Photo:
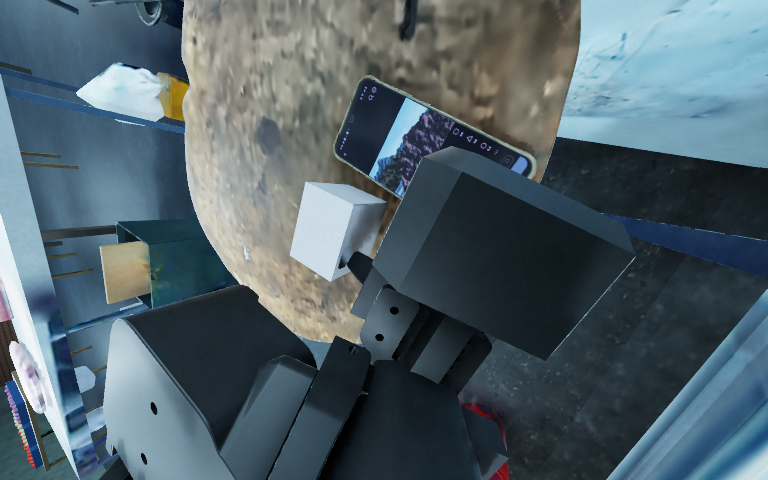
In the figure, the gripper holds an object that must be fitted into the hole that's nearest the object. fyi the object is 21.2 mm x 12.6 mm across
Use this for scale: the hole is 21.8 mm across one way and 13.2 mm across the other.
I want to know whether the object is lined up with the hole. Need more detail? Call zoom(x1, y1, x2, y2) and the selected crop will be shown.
zoom(290, 220, 390, 320)
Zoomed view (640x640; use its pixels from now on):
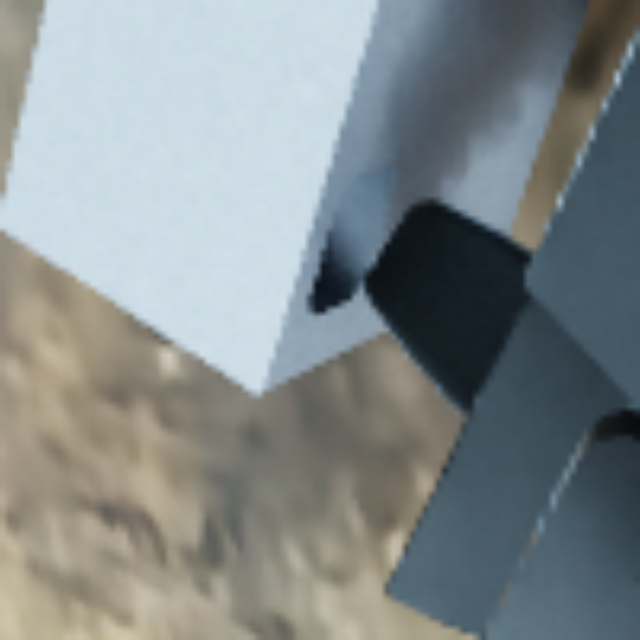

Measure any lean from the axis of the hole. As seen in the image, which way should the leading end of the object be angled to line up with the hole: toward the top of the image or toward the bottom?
bottom

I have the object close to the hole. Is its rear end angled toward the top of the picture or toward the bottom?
Bottom

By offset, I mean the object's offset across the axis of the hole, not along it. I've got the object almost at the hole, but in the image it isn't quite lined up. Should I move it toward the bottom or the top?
bottom

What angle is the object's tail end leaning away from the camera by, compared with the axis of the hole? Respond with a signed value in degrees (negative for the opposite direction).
-7.7

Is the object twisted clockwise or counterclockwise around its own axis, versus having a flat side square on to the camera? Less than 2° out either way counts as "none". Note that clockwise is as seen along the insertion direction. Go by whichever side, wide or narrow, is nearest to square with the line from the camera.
counterclockwise

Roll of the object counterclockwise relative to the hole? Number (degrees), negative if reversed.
-21.1

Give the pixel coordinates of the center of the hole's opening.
x=354, y=238

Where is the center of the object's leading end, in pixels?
x=396, y=243

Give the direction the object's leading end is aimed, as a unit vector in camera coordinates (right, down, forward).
[-0.72, -0.51, 0.48]

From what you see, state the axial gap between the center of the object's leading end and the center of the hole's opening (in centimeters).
0.52

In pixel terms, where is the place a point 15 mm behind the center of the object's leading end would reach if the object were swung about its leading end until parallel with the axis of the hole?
x=489, y=297

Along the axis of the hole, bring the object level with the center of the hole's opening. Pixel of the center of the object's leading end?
x=365, y=226

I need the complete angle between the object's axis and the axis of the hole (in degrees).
11.2
